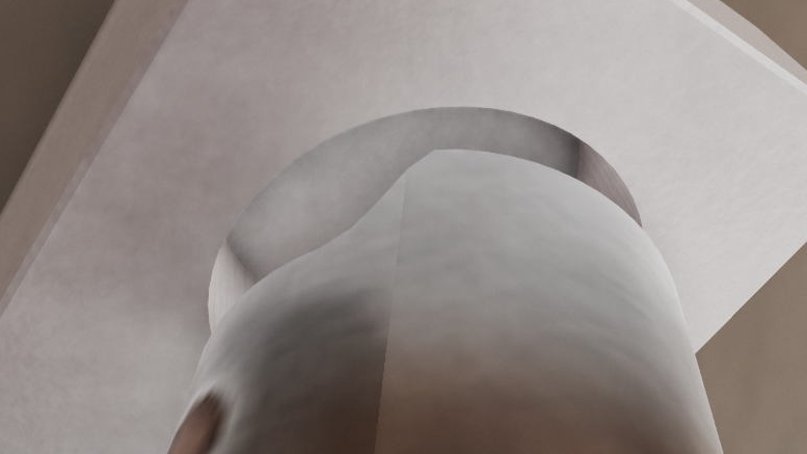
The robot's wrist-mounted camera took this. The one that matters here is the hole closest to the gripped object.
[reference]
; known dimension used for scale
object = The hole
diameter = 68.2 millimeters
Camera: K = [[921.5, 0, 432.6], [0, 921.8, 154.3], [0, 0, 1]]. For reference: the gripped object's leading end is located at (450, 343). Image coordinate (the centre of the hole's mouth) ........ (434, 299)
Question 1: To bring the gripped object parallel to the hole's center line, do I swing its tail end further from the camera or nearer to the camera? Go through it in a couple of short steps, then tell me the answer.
Leading end at (450, 343)
10 mm back along its center line: (448, 396)
If it were straight, that would be at (464, 396)
The difference has a component of 3.0 px nearer to the camera
At about 5.23 px/mm, that's 3.0 / 5.23 = 0.6 mm
Its tail end leans asin(0.6 / 10) = 3° that way, so its leading end points further from the camera
Answer: further
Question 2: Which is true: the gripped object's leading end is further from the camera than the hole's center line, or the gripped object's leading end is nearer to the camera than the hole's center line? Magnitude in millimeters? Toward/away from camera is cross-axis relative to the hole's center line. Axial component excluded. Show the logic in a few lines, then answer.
Leading end at (450, 343), hole at (434, 299)
Gap along the axis ≈ 13.3 mm
Pushed straight in, it lands at (432, 282)
Its miss has a component of 16.7 px nearer to the camera
Scale that way ≈ 4.9 px/mm
Offset = 16.7 / 4.9 = 3.4 mm
Answer: nearer, 3.4 mm
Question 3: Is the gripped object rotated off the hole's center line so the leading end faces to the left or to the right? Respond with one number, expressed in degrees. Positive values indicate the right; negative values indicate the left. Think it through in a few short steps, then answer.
Leading end at (450, 343)
10 mm back along its center line: (448, 396)
If it were straight, that would be at (464, 396)
The difference has a component of 16.2 px to the left
At about 7.61 px/mm, that's 16.2 / 7.61 = 2.1 mm
Its tail end leans asin(2.1 / 10) = 12° that way, so its leading end points to the right
Answer: 12
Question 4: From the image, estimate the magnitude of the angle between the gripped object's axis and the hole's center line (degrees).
13°
